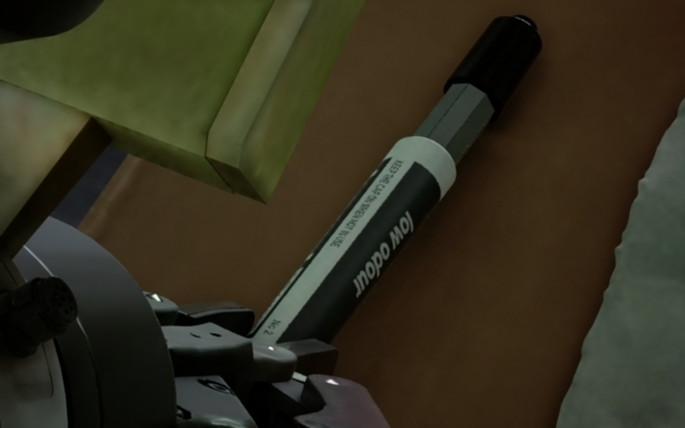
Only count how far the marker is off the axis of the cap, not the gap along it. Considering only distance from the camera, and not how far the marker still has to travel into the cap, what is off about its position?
It is too close to the camera

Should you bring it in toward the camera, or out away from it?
Out away from it

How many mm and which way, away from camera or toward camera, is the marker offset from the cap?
5 mm toward the camera.

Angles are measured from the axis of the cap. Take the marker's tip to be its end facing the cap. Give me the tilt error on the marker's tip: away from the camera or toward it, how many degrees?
Away from the camera, 5°

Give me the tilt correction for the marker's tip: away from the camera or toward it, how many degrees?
Toward the camera, 5°

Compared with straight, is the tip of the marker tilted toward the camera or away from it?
The tip is tilted 5° away from the camera.

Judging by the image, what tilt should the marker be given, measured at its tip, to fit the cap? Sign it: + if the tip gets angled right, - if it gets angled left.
-2°

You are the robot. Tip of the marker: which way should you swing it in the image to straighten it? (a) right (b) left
b

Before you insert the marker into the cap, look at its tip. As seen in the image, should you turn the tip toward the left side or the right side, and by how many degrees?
The left side, 2 degrees
